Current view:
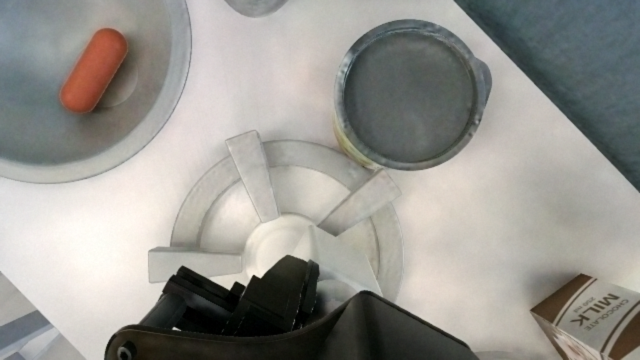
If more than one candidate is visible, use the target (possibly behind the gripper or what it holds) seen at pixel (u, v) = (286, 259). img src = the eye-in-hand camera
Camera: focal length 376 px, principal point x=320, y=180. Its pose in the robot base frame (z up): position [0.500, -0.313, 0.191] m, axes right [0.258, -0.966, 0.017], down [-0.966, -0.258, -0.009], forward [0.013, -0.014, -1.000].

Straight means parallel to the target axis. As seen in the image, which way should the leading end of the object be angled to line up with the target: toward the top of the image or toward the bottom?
bottom
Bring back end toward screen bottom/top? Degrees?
Toward screen top, 4°
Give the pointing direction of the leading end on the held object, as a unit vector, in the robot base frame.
[0.06, 0.05, -1.00]
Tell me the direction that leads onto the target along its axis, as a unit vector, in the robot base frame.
[0.00, 0.00, -1.00]
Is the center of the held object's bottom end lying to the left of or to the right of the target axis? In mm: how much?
19.1 mm right
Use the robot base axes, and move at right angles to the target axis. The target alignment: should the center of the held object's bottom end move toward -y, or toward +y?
+y
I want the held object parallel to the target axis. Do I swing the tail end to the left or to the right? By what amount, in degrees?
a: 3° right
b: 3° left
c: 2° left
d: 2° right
c
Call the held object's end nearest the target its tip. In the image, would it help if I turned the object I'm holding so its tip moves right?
Yes
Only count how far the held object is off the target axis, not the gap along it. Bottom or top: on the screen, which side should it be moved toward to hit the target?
top
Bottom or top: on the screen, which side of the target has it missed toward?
bottom
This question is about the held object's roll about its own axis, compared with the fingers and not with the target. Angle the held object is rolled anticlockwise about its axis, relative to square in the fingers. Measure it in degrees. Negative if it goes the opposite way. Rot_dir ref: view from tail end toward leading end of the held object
0
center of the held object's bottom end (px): x=322, y=267
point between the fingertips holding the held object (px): x=331, y=299
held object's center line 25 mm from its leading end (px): x=325, y=284
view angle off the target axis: 12°
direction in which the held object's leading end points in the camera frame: [-0.05, -0.06, 1.00]
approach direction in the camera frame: [-0.02, 0.01, 1.00]
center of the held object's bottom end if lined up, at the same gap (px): x=284, y=265
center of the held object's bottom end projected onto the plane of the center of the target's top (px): x=321, y=261
